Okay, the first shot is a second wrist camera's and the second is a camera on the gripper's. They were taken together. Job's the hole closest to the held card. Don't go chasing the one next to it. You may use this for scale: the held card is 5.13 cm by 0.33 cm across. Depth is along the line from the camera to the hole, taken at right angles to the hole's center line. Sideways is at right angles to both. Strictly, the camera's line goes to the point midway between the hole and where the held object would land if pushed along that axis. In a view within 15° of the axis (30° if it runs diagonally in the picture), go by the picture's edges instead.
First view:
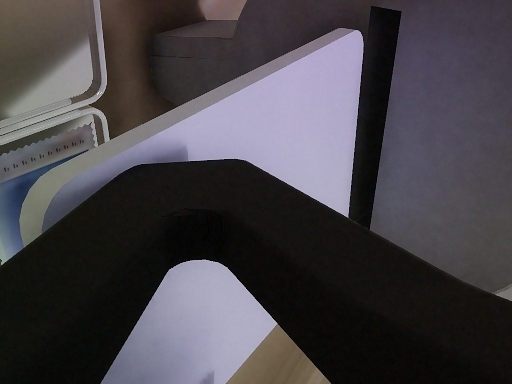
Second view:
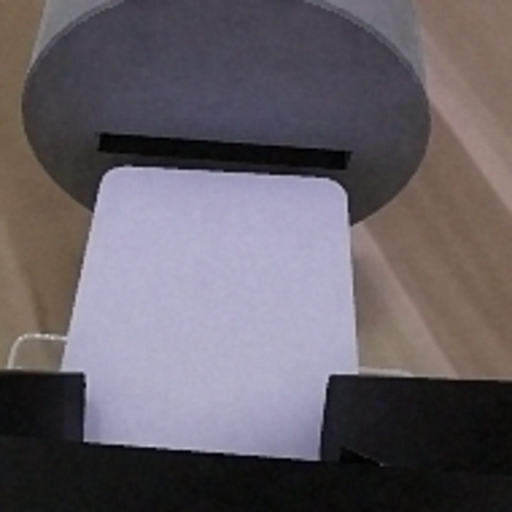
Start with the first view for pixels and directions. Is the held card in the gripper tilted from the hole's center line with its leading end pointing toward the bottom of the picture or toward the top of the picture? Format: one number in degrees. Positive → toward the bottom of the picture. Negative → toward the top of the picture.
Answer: -5

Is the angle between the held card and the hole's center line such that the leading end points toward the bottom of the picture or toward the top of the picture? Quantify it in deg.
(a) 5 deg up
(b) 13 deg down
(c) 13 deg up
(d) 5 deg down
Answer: a

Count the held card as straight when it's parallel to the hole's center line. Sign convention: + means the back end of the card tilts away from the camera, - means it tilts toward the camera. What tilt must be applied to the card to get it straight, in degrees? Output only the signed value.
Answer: +5

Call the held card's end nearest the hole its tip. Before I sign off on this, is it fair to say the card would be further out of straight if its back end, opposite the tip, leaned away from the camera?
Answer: No

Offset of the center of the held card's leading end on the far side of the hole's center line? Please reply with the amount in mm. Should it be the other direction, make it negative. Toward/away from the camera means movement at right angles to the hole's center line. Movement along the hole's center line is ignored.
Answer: 2.1

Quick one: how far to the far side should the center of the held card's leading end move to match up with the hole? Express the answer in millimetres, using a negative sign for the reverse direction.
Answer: -2.1

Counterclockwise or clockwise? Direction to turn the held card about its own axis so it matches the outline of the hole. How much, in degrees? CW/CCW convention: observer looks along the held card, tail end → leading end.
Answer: 2 deg clockwise

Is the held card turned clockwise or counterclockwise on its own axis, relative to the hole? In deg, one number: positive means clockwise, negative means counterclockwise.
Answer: -2
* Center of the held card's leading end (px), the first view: [347, 145]
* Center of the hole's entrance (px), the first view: [369, 136]
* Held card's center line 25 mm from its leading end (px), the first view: [288, 195]
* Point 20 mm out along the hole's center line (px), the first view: [317, 170]
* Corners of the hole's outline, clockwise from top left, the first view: [371, 5], [401, 11], [367, 243], [344, 232]
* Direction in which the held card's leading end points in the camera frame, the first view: [0.55, -0.43, 0.72]
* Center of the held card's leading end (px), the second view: [224, 177]
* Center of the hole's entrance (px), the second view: [222, 151]
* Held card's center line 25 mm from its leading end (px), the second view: [216, 272]
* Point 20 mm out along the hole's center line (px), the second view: [216, 230]
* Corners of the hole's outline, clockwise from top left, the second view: [94, 132], [352, 151], [345, 170], [97, 151]
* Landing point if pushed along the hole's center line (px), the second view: [225, 158]
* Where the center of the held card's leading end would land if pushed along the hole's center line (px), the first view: [359, 137]

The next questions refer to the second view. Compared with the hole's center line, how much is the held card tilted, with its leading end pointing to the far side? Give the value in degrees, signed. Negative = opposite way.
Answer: 7
